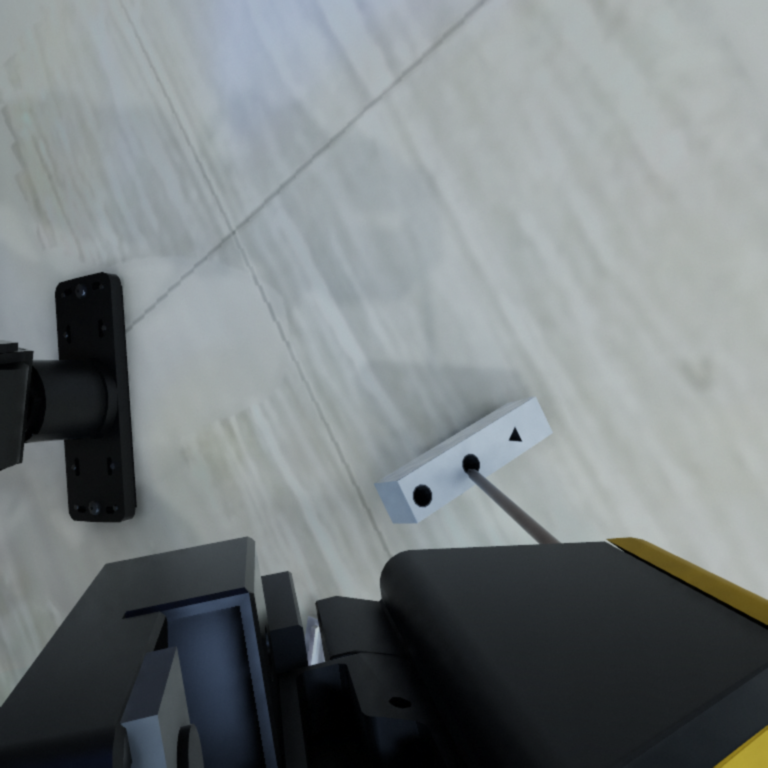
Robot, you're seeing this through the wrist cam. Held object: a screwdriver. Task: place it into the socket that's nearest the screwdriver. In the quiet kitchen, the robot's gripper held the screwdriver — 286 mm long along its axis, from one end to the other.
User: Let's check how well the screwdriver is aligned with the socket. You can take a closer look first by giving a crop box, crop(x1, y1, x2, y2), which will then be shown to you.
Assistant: crop(440, 430, 540, 530)
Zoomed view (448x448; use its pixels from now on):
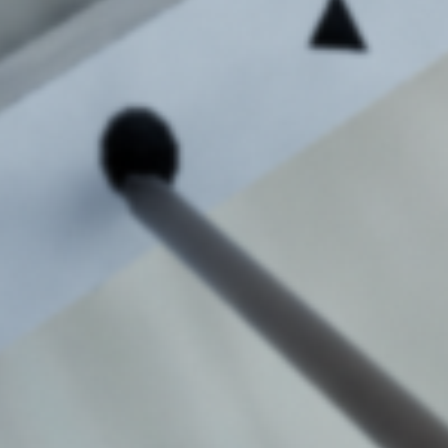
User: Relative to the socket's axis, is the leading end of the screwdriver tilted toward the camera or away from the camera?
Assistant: away
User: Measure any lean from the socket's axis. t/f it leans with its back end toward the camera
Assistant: true
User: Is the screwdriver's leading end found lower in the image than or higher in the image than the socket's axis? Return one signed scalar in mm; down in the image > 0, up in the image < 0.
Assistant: 2.7
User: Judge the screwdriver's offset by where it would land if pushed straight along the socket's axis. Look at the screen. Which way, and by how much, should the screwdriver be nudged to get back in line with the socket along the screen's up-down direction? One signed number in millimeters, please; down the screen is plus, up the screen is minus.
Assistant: -2.7 mm
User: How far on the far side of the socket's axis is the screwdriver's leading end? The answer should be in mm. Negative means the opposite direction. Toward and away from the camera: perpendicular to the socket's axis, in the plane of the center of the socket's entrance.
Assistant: -2.0
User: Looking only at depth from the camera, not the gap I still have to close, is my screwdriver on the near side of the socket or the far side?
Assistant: It's on the near side.
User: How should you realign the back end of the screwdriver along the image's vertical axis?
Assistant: Tilt it up
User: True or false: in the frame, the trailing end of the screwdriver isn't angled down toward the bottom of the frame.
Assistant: False
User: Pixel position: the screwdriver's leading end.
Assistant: [130, 181]
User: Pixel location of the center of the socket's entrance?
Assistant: [139, 154]
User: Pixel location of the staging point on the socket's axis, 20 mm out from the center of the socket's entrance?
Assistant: [253, 139]
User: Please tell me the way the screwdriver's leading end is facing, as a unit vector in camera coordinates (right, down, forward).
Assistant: [-0.10, -0.07, 0.99]
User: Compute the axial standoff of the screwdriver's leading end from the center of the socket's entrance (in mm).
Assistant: 0.4 mm
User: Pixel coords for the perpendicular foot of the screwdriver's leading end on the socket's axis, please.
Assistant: [141, 154]
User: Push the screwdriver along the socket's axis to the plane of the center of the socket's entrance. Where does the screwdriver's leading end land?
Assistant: [127, 182]
